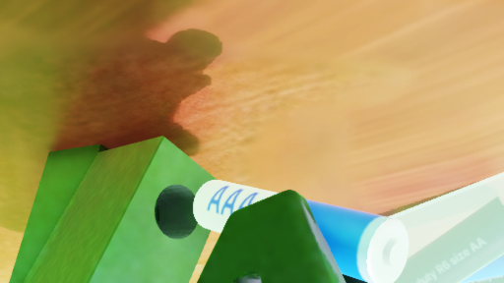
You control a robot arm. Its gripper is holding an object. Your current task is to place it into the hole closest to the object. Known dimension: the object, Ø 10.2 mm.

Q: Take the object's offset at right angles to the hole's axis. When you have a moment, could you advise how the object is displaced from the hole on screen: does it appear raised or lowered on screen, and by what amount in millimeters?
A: Raised, 0.9 mm
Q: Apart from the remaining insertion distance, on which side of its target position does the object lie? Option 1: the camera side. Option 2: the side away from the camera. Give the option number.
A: 1
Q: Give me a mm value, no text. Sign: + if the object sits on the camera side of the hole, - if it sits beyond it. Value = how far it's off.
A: 4.2
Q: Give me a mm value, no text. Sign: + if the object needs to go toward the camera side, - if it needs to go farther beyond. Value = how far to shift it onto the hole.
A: -4.2
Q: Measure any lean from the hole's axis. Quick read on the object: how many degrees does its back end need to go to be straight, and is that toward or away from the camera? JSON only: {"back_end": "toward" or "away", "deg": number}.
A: {"back_end": "away", "deg": 3}
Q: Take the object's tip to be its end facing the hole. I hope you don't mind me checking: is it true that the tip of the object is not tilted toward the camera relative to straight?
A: Yes
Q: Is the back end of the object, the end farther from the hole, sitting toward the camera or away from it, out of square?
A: Toward the camera
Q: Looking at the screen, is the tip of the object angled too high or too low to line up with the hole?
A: Too high
